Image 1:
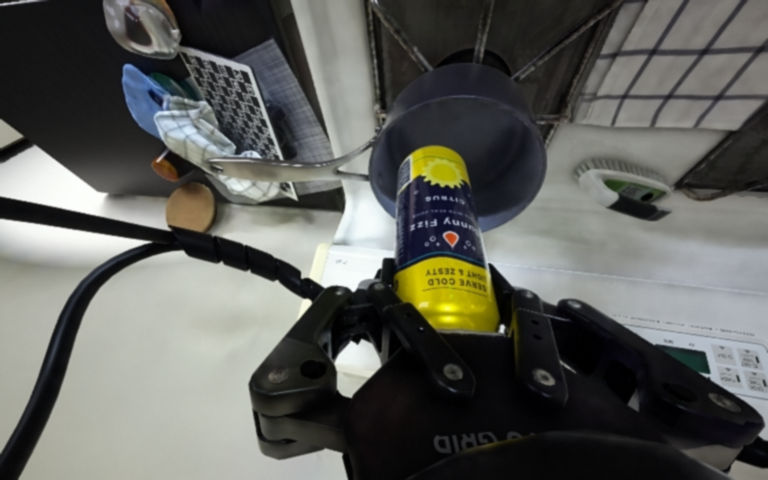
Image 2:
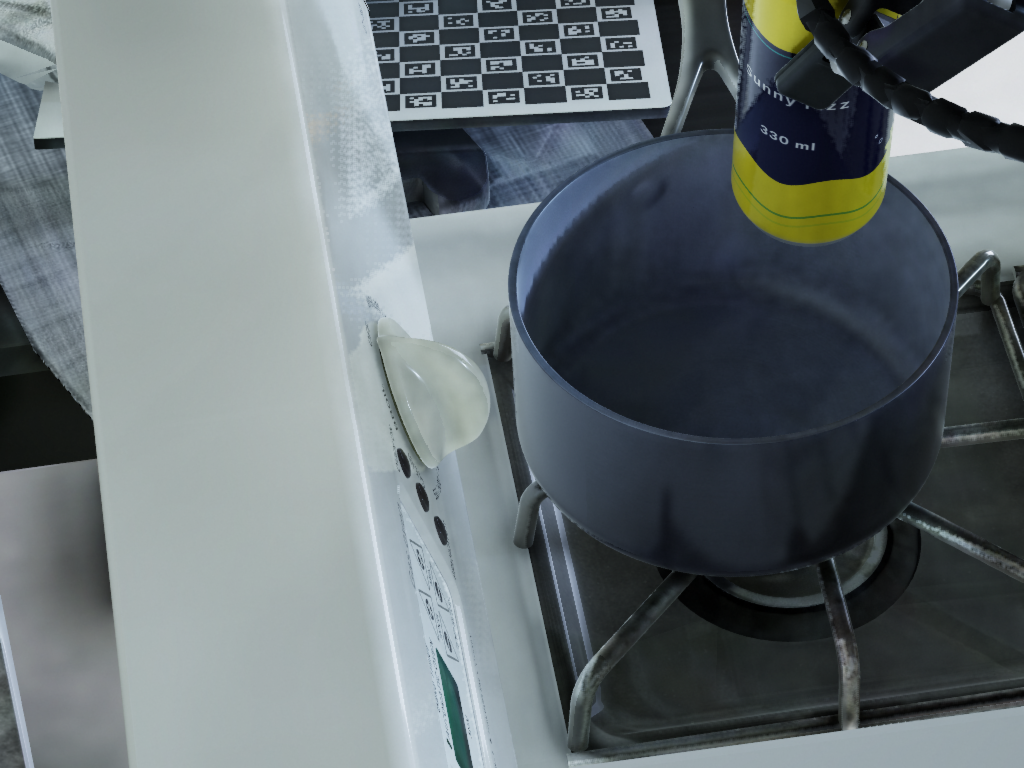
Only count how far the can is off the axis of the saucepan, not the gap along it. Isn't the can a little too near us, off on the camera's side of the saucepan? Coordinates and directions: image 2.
No
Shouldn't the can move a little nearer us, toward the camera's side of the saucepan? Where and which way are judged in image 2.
Yes
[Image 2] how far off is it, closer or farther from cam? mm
farther, 24.6 mm
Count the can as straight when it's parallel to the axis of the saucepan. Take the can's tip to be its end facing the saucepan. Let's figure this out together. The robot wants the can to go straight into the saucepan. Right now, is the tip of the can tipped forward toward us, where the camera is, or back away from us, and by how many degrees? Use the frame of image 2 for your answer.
Back away from us, 8 degrees.
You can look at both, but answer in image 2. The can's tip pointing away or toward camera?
away
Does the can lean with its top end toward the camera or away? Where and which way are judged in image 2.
toward
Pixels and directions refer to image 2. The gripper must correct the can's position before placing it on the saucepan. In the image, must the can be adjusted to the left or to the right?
To the left
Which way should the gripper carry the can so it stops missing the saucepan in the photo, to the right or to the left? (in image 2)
It should carry it to the left.
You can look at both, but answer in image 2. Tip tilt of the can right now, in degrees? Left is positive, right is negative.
+2°
